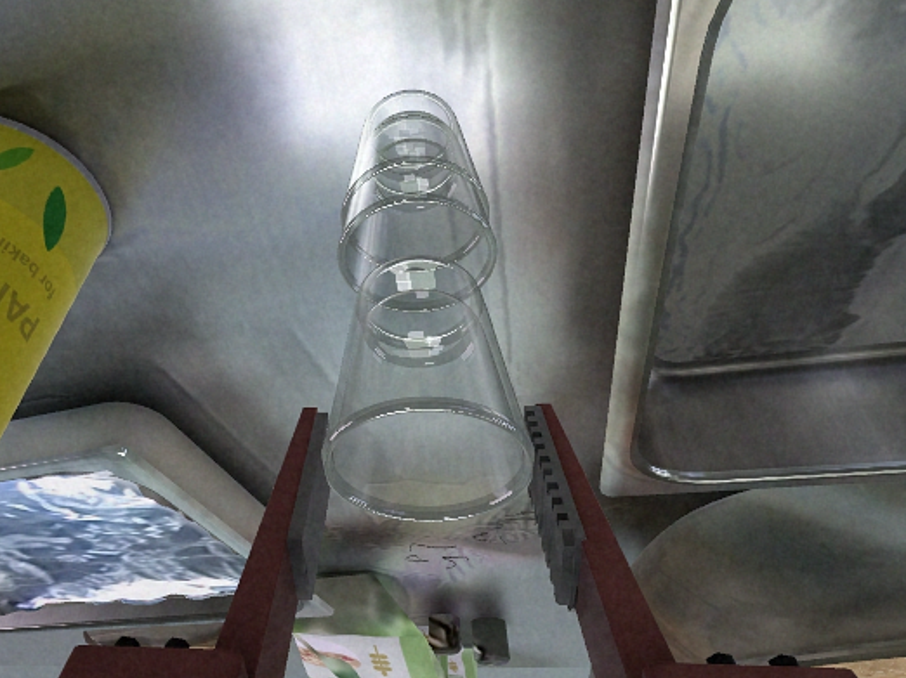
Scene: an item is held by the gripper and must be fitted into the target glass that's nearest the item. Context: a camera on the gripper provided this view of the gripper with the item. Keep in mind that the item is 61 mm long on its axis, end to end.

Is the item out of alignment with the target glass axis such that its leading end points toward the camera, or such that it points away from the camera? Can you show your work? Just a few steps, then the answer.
Leading end at x=418, y=300
50 mm back along its center line: x=425, y=435
If it were straight, that would be at x=424, y=443
The difference has a component of 7.7 px toward the camera
At about 1.97 px/mm, that's 7.7 / 1.97 = 3.9 mm
Its tail end leans asin(3.9 / 50) = 4° that way, so its leading end points away from the camera
So: away
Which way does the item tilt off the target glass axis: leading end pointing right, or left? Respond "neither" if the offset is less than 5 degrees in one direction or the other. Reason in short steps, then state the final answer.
Leading end at x=418, y=300
50 mm back along its center line: x=425, y=435
If it were straight, that would be at x=424, y=443
The difference has a component of 1.3 px right
At about 3.9 px/mm, that's 1.3 / 3.9 = 0.3 mm
Its tail end leans asin(0.3 / 50) = 0° that way
So: neither
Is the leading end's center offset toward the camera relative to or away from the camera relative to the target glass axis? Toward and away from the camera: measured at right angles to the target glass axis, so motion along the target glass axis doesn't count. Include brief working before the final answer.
Leading end at x=418, y=300, target glass at x=416, y=261
Gap along the axis ≈ 10.1 mm
Pushed straight in, it lands at x=417, y=278
Its miss has a component of 17.0 px away from the camera
Scale that way ≈ 2.15 px/mm
Offset = 17.0 / 2.15 = 7.9 mm
So: away
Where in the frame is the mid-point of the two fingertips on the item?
x=425, y=437
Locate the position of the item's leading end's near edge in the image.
x=415, y=252
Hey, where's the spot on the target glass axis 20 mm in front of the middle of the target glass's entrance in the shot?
x=418, y=307
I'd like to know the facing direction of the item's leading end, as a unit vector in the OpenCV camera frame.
[0.05, -0.64, 0.77]
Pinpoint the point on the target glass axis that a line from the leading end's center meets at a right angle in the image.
x=417, y=283
